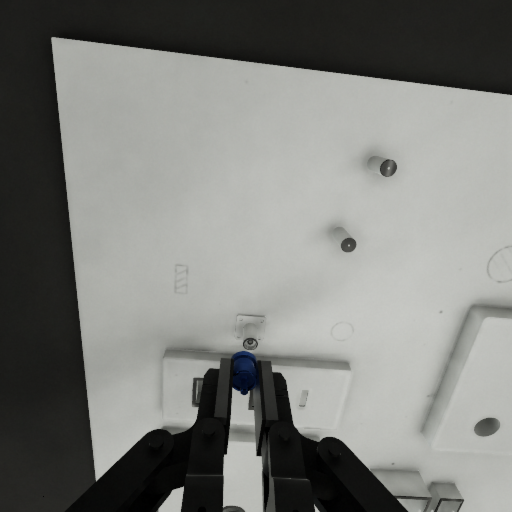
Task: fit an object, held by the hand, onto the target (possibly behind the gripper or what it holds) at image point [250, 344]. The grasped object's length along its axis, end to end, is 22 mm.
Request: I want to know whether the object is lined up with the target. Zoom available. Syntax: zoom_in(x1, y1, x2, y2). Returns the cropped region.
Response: zoom_in(180, 320, 280, 420)
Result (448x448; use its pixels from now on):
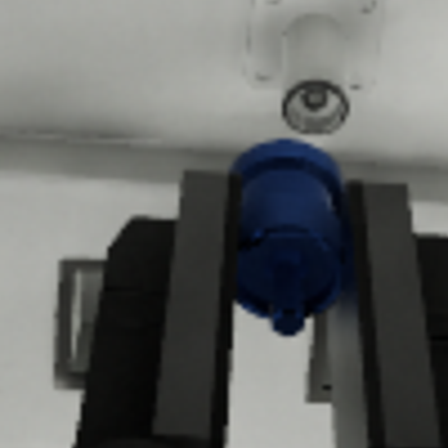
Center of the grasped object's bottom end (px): (284, 186)
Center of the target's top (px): (315, 110)
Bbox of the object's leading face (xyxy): [223, 136, 344, 235]
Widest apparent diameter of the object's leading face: 121 px
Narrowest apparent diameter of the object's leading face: 99 px
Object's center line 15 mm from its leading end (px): (284, 275)
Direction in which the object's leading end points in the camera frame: [-0.04, -0.36, 0.93]
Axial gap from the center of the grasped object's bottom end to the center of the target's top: 10 mm
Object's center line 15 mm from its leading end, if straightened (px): (282, 276)
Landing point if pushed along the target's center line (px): (285, 131)
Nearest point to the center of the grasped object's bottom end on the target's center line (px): (316, 164)
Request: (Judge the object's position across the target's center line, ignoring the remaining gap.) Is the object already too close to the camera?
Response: No
